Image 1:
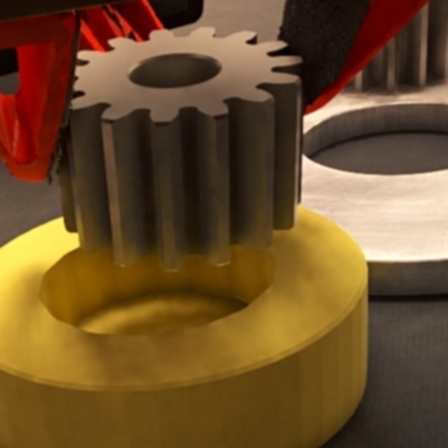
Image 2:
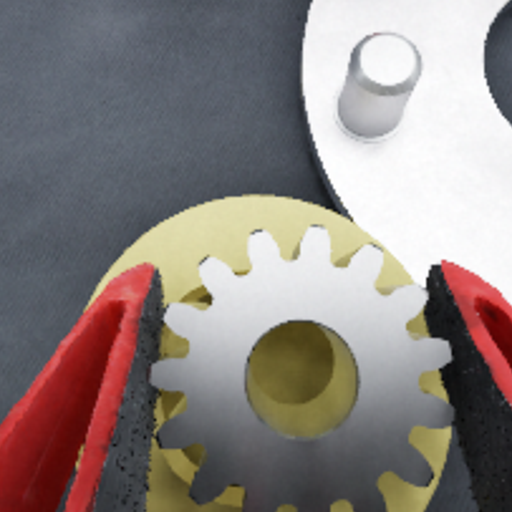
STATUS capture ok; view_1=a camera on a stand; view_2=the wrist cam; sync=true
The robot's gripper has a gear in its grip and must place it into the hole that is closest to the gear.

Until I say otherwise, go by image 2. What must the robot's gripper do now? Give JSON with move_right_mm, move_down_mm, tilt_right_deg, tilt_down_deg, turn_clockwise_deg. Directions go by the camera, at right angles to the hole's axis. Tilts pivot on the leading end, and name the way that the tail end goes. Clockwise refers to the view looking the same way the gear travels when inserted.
{"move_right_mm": -6.7, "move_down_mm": 4.3, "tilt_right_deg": -2, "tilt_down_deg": -5, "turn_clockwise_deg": 0}
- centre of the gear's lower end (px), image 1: [180, 210]
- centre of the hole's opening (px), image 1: [155, 274]
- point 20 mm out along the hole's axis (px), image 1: [142, 169]
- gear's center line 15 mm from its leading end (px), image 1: [176, 132]
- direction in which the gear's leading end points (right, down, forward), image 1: [0.10, 0.79, 0.61]
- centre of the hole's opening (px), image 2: [255, 382]
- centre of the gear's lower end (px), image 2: [291, 359]
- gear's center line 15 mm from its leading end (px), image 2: [296, 369]
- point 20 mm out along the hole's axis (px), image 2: [251, 388]
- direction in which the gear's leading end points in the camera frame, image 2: [0.02, 0.21, 0.98]
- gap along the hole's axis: 9 mm
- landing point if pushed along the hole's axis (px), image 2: [290, 359]
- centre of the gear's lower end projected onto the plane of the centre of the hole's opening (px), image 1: [185, 256]
